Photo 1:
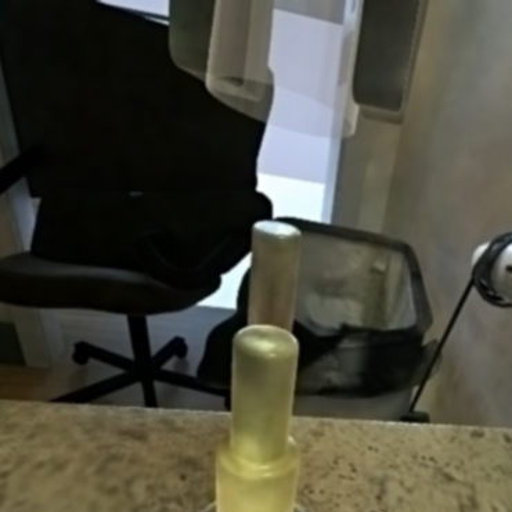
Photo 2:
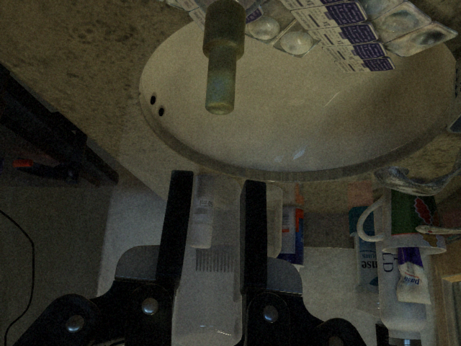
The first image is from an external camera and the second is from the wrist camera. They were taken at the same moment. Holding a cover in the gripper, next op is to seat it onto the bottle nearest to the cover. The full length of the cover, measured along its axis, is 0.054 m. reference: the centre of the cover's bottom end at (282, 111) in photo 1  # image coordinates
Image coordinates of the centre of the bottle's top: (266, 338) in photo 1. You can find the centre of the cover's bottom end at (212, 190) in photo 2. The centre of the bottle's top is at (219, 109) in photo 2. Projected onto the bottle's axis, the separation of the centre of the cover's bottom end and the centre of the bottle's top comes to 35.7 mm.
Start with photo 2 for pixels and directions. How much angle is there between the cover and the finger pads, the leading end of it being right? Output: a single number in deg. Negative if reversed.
-1
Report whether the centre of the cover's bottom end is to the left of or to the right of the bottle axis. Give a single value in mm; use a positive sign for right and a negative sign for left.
0
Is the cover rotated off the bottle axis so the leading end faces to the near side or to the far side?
Far side
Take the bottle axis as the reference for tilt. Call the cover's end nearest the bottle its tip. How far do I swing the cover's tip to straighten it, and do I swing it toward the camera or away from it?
21°, toward the camera
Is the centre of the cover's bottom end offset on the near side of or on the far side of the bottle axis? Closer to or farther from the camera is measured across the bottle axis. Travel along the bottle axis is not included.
Near side
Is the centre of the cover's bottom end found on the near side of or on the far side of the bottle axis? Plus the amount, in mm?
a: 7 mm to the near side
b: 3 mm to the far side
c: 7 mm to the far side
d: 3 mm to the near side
d
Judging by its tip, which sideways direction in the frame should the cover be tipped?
Right
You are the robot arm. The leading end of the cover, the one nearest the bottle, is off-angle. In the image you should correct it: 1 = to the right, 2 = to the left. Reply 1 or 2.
1
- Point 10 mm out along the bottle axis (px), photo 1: (269, 287)
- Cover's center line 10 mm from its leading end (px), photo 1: (294, 30)
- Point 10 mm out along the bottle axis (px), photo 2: (217, 131)
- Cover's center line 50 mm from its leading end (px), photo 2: (207, 325)
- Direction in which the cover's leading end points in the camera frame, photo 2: [0.00, -0.77, 0.64]
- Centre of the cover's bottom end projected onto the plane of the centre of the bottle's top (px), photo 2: (219, 106)
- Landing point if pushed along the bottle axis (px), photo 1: (268, 331)
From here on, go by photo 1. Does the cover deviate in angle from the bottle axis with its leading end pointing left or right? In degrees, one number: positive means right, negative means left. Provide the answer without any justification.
-6
